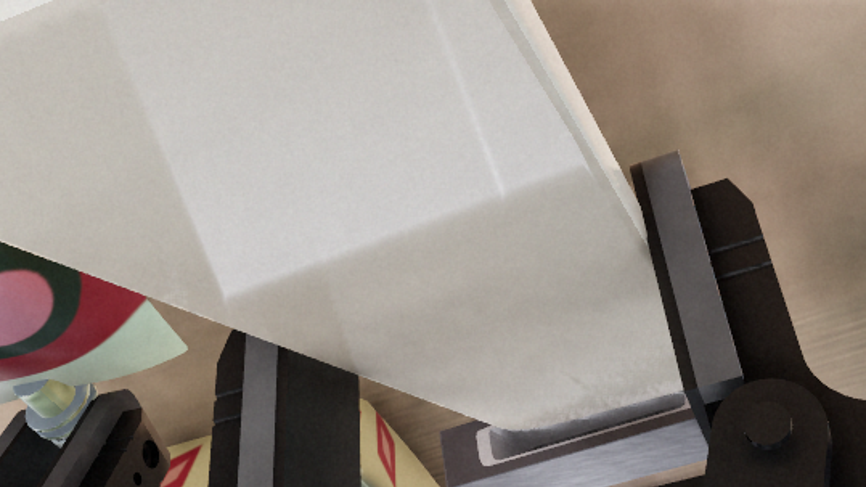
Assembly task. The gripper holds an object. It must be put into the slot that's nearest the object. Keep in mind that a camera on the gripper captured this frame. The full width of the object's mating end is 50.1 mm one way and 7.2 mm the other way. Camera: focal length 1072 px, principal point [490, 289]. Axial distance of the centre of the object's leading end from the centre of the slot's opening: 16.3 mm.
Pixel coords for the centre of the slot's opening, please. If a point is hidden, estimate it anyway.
[583, 418]

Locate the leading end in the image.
[614, 393]

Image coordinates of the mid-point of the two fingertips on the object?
[482, 274]

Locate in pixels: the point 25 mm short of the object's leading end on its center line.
[592, 377]

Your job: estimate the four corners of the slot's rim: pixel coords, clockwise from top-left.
[488, 429], [679, 371], [687, 405], [493, 462]

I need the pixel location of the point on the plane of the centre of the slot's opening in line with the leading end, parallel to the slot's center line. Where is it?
[638, 410]

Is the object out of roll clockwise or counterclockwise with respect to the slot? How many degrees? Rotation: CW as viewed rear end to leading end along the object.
0°

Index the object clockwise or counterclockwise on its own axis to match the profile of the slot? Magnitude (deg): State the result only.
0°

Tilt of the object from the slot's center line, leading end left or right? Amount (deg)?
9° left

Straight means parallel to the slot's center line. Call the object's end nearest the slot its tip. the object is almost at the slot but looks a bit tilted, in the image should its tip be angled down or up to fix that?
its tip should be angled down.

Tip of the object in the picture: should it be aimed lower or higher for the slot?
lower
